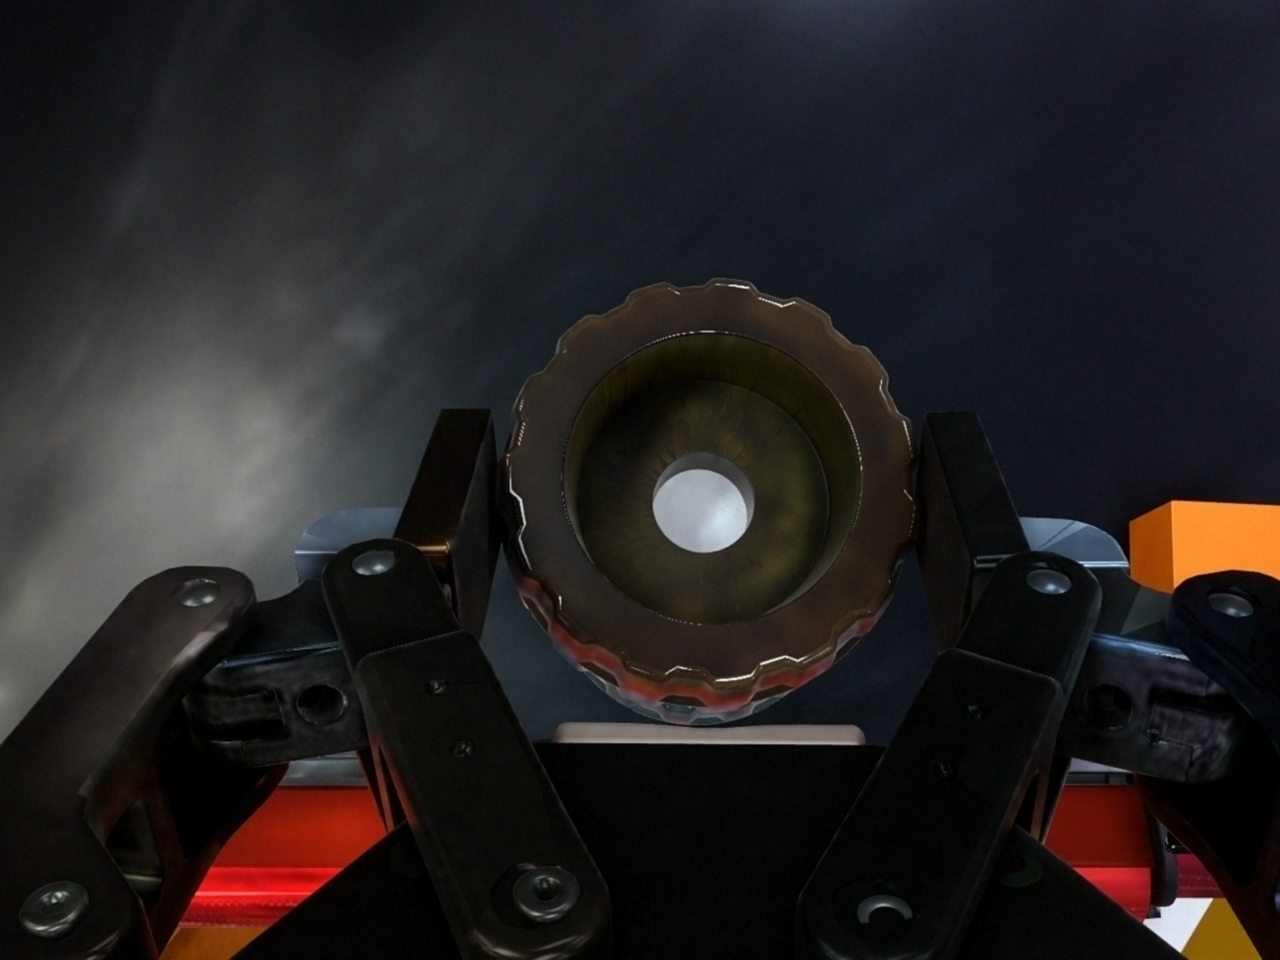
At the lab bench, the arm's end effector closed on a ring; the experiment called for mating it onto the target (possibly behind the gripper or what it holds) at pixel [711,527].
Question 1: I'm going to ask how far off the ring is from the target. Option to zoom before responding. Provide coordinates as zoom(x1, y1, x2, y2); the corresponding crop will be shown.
zoom(490, 240, 1060, 810)
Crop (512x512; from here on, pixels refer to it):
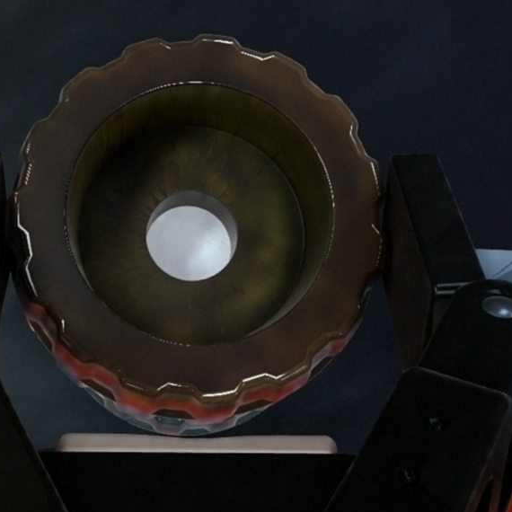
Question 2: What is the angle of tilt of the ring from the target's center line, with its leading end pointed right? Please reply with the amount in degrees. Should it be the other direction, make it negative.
0
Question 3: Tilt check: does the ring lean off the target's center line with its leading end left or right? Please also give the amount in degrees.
0 degrees
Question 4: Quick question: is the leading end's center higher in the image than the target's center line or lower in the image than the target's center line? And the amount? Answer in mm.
Higher, 0.8 mm
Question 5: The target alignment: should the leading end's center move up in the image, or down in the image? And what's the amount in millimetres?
Down, 0.8 mm
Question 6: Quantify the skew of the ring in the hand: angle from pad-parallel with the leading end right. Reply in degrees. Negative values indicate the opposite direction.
-3
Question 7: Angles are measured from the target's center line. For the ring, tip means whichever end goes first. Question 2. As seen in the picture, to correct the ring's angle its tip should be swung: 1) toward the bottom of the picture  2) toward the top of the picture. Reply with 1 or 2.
2
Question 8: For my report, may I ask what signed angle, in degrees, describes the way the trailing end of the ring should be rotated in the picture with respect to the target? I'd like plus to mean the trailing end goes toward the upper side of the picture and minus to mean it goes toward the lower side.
-2°
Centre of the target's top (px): (199, 258)
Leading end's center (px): (187, 249)
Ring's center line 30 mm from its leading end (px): (198, 213)
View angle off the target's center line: 10 degrees
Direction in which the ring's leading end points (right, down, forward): [-0.01, 0.21, 0.98]
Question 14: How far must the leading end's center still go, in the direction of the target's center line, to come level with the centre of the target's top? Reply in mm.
Hard to tell when looking along the axis: about 0 to 19 mm. A look from the side would help.
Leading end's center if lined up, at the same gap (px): (201, 253)
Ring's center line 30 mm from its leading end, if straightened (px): (200, 218)
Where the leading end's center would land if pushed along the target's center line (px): (185, 254)
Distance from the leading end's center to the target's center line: 2.6 mm
